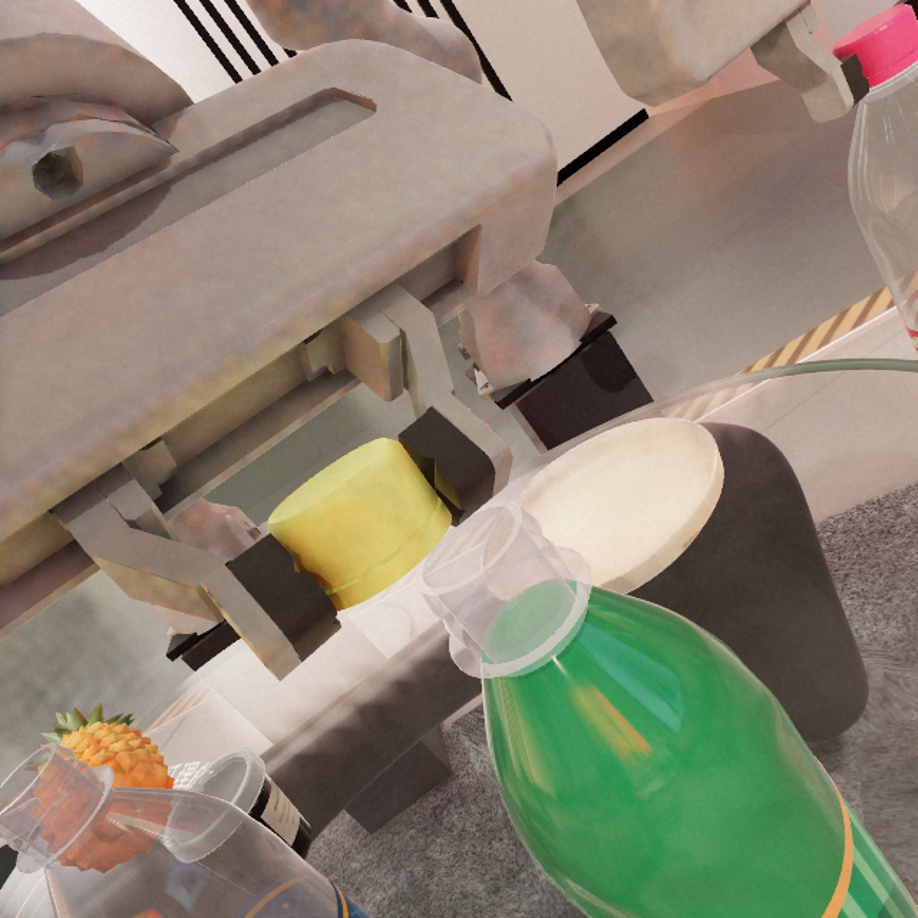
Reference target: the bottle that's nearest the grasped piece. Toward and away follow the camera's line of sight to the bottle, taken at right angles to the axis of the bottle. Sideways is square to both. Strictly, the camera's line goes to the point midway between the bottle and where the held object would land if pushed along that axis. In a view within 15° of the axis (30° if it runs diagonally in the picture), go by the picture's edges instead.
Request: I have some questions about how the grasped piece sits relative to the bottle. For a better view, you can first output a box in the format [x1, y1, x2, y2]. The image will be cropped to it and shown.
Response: [240, 310, 620, 690]
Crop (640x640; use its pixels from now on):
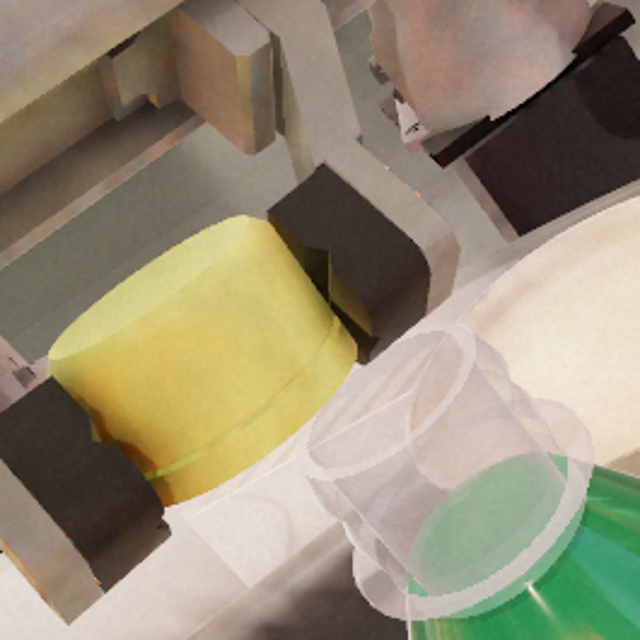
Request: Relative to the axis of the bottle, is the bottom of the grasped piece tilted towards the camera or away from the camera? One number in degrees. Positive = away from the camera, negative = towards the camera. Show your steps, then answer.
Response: If it were straight, the grasped piece would be seen about 68° from end-on
It's seen about 73° from end-on
Its top leans 73 - 68 = 5° away from the camera, so its bottom points towards the camera
Answer: -5
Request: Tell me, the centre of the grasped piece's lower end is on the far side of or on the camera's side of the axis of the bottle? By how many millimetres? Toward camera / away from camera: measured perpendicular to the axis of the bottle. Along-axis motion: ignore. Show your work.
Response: Bottom at (245, 418), bottle at (383, 397)
Gap along the axis ≈ 6.2 mm
Pushed straight on, it lands at (277, 454)
Its miss has a component of 26.0 px away from the camera
Scale that way ≈ 3.68 px/mm
Offset = 26.0 / 3.68 = 7.1 mm
Answer: 7.1 mm to the far side
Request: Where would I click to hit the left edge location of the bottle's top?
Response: (297, 471)
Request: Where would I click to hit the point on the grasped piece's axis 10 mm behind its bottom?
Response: (196, 350)
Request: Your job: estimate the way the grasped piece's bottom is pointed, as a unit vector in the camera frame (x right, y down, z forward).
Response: [0.54, 0.81, 0.24]
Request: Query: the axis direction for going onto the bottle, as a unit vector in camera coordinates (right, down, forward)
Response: [0.58, 0.74, 0.34]
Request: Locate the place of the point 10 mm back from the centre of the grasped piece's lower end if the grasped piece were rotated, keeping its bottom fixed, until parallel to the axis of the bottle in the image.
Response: (191, 356)
